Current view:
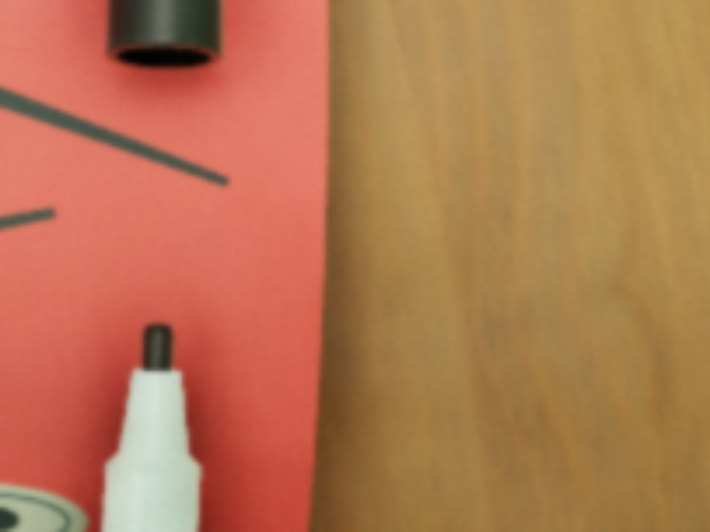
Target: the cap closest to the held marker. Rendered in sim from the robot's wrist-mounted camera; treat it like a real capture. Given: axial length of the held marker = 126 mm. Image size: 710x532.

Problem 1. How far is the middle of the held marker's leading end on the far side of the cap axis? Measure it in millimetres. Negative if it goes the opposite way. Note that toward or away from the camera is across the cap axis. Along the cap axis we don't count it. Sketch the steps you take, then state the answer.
Leading end at (158, 323), cap at (163, 57)
Gap along the axis ≈ 33.4 mm
Pushed straight in, it lands at (167, 61)
Its miss has a component of 3.9 px away from the camera
Scale that way ≈ 1.69 px/mm
Offset = 3.9 / 1.69 = 2.3 mm
Answer: 2.3

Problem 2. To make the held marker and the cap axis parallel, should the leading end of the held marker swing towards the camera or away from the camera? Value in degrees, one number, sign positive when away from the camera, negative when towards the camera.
0
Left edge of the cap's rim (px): (115, 56)
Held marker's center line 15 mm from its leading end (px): (154, 442)
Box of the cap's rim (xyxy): [115, 46, 211, 67]
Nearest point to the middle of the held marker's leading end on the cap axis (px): (155, 323)
